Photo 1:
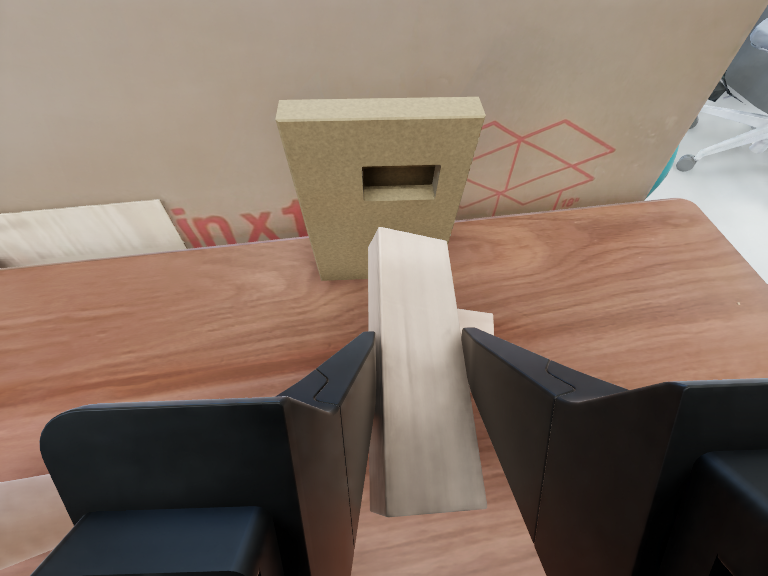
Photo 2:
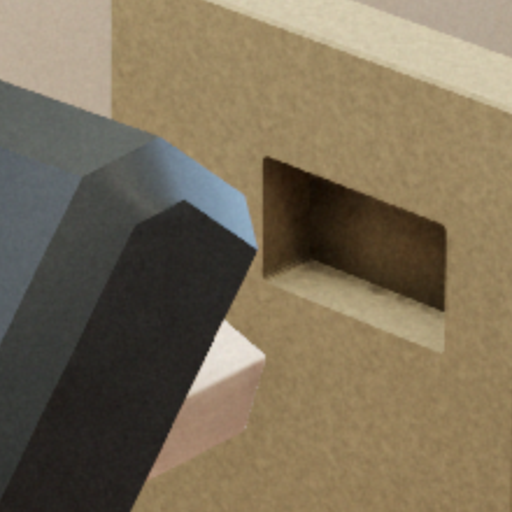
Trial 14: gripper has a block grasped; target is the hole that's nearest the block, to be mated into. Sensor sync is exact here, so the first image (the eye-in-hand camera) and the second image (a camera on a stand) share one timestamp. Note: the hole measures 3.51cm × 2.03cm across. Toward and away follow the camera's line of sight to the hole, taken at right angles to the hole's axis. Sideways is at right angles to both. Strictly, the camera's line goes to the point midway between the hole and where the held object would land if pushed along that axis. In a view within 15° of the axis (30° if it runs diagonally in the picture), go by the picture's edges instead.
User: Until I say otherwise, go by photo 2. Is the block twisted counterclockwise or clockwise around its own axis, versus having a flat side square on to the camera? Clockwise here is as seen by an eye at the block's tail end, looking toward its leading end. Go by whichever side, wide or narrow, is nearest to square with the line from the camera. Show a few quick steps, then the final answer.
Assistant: Across its leading end, its midline runs from (115, 272) to (258, 394)
Square to the camera, that would run from (140, 238) to (232, 426)
So it's rolled about 34° counterclockwise
Final answer: Counterclockwise

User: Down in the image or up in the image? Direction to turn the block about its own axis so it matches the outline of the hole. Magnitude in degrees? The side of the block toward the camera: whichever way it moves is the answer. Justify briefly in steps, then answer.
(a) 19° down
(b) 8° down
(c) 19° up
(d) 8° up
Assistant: Across its leading end, its midline runs from (115, 272) to (258, 394)
Matched to the hole, that would run from (112, 299) to (262, 365)
So it's rolled about 19° down in the image
Final answer: c

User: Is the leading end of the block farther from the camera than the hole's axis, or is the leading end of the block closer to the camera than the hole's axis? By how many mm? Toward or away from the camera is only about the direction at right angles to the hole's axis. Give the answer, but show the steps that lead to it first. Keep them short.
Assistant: Photo 2: leading end at (186, 332), hole at (352, 253)
Photo 1: leading end at (407, 243), hole at (400, 184)
Let g be the gap along the axis, d the offset away from photo 2's camera, and s the offset downward in photo 2
s ≈ -0.2 mm
In photo 2 it looks 25.8 mm out along the axis: 0.73 g + 0.68 d = 25.8
In photo 1 it looks -0.2 mm across the axis (right is positive): -0.88 d + 0.47 s = -0.2
Solving: g = 35.2 mm, d = 0.1 mm
Final answer: 0.1 mm farther

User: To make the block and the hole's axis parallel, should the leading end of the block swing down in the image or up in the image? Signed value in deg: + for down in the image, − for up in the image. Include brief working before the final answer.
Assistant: Leading end at (186, 332)
10 mm back along its center line: (136, 357)
If it were straight, that would be at (137, 356)
The difference has a component of 0.5 px down in the image
At about 7.23 px/mm, that's 0.5 / 7.23 = 0.1 mm
Its tail end leans asin(0.1 / 10) = 1° that way, so its leading end points up in the image
Final answer: +1

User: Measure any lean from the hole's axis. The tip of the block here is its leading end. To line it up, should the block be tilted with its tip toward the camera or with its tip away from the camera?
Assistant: Tilt it 2° with its tip away from the camera.

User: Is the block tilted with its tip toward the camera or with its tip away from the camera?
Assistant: It's tilted 2° with its tip toward the camera.
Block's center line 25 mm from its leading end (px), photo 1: (411, 298)
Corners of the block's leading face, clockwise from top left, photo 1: (378, 225), (447, 240), (431, 259), (367, 247)
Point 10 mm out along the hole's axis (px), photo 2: (306, 276)
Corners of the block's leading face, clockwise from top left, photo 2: (126, 233), (270, 355), (246, 432), (104, 310)
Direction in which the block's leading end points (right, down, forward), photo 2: [0.70, -0.29, 0.65]
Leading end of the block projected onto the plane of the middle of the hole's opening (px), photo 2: (351, 252)
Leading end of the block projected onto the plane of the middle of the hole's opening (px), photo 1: (400, 183)
